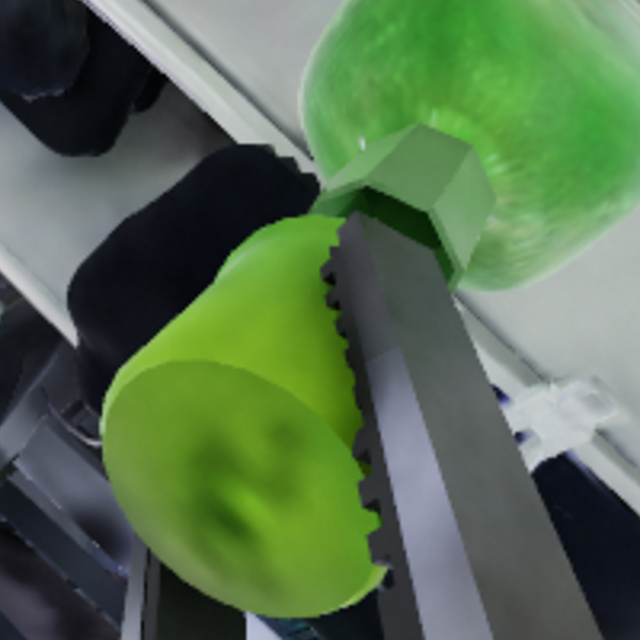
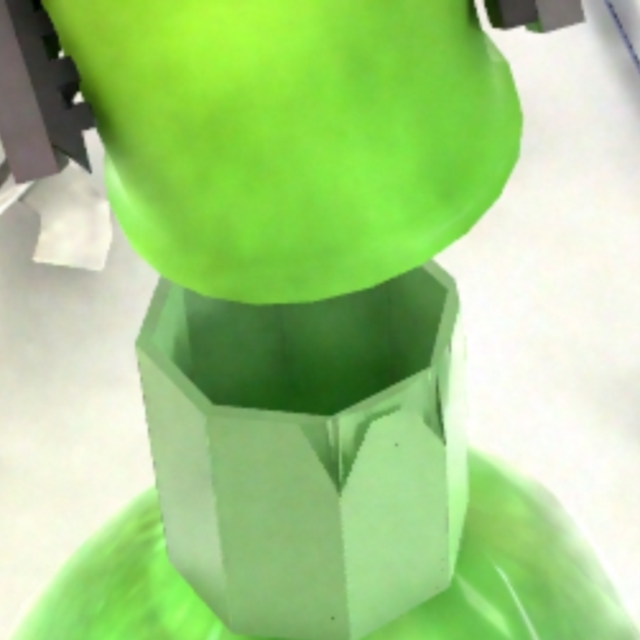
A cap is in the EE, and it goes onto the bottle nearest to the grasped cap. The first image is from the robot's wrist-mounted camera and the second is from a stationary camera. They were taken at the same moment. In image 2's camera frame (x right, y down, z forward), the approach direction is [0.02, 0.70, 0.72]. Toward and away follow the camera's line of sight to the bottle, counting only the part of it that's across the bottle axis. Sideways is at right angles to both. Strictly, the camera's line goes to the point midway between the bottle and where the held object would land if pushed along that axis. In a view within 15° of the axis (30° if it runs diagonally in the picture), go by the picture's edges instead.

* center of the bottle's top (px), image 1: (374, 259)
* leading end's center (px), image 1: (327, 330)
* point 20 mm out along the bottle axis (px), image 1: (326, 328)
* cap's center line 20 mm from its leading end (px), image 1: (266, 410)
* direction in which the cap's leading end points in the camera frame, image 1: [0.34, -0.29, 0.89]
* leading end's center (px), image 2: (316, 155)
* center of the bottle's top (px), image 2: (300, 314)
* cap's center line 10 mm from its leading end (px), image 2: (293, 68)
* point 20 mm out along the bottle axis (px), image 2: (284, 140)
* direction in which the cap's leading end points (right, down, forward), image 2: [0.15, 0.62, 0.77]
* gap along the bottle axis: 17.3 mm
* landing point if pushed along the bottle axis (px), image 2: (329, 303)
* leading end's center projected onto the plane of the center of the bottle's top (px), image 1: (367, 271)
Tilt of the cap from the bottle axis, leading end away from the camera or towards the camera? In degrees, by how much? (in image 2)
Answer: 4.2° away
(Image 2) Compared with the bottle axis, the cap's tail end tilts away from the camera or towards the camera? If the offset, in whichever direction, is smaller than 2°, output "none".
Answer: towards
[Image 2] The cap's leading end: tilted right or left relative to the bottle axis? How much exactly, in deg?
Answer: 8.1° right
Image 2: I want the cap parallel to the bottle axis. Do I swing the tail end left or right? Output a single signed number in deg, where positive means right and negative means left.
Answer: 8.1
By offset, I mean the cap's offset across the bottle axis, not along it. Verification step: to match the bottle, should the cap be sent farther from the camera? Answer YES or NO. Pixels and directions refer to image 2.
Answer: NO
